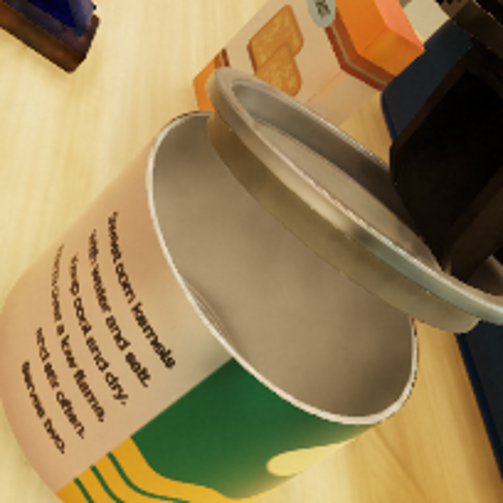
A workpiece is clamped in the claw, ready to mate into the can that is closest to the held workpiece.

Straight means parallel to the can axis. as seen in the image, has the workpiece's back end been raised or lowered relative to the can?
it's been raised.
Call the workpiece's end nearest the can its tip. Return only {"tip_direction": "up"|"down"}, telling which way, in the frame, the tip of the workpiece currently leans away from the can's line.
{"tip_direction": "down"}
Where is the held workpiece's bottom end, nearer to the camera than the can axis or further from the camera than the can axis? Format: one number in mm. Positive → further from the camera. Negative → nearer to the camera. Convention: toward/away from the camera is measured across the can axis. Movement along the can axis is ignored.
+3.1
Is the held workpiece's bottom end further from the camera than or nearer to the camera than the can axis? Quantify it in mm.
Further, 3.1 mm
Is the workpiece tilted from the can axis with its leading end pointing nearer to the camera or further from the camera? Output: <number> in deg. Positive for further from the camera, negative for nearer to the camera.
-14
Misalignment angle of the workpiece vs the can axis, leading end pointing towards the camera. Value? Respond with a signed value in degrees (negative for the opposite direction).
+14
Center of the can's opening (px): (291, 248)
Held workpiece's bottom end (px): (336, 215)
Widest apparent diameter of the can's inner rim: 350 px
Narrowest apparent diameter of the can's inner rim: 182 px
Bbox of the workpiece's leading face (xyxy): [205, 117, 471, 334]
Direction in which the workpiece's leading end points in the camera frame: [-0.58, 0.80, 0.16]
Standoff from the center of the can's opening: 9.9 mm
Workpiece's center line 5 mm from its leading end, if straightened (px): (356, 200)
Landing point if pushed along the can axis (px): (300, 246)
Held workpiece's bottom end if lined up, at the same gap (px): (328, 218)
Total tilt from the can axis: 19°
